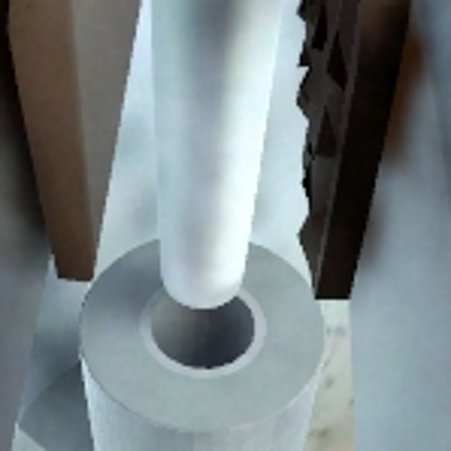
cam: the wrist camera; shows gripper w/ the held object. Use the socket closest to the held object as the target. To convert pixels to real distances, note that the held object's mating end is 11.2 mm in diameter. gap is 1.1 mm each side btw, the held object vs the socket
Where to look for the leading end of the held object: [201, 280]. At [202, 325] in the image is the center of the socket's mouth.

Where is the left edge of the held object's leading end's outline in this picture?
[161, 278]
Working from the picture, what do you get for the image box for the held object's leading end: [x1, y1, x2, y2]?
[162, 249, 241, 313]
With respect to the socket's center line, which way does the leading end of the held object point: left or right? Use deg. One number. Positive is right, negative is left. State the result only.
-0.3
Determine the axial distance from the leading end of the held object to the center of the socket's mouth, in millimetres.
7 mm
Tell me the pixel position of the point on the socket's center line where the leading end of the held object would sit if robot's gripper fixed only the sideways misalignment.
[204, 295]
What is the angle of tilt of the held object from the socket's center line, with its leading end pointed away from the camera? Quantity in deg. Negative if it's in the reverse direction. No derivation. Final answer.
1.3
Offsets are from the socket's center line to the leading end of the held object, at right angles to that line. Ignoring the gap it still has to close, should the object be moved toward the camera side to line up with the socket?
Yes
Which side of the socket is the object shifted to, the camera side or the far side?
The far side, 2 mm.
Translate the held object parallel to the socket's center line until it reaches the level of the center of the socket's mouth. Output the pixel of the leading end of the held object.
[200, 310]
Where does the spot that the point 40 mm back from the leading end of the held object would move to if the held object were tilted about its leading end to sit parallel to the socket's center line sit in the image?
[210, 58]
